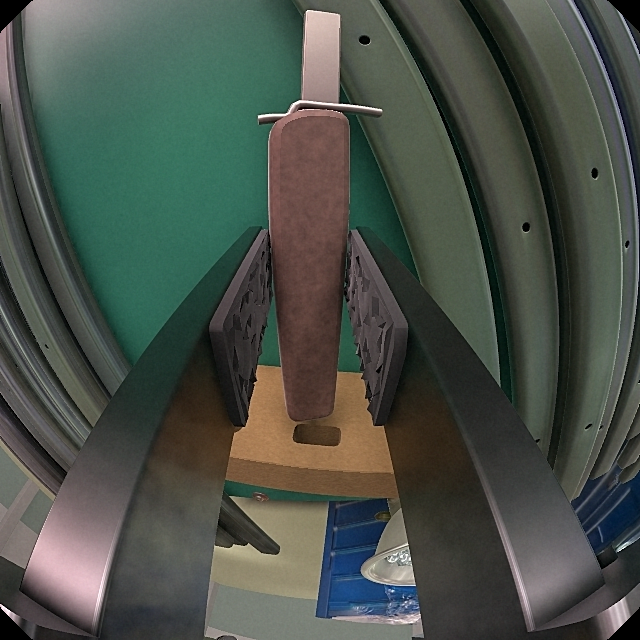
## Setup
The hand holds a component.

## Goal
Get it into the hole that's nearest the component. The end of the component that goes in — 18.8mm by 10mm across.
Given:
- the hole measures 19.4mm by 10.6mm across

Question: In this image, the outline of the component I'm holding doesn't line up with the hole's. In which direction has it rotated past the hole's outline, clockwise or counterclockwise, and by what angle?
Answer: Counterclockwise, 20°.

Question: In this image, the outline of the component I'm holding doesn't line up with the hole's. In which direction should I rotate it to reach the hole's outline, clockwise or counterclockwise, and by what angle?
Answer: Clockwise, 20°.

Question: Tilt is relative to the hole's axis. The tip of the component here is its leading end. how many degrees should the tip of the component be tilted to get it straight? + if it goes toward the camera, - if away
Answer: -2°

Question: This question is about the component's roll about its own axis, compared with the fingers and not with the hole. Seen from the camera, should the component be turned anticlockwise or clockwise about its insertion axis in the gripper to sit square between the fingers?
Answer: Clockwise

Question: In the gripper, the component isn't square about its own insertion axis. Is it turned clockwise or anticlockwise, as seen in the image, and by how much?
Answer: anticlockwise, 12°

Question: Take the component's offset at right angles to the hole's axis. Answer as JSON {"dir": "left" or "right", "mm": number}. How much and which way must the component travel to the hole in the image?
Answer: {"dir": "right", "mm": 2.8}

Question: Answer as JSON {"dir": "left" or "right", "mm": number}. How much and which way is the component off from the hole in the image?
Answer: {"dir": "left", "mm": 2.8}

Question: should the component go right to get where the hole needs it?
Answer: yes

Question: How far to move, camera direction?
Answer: 3.1 mm toward the camera.

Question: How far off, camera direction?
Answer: 3.1 mm too far from the camera.

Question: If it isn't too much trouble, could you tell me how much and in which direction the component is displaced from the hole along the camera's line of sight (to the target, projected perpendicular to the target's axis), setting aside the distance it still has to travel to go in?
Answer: 3.1 mm away from the camera
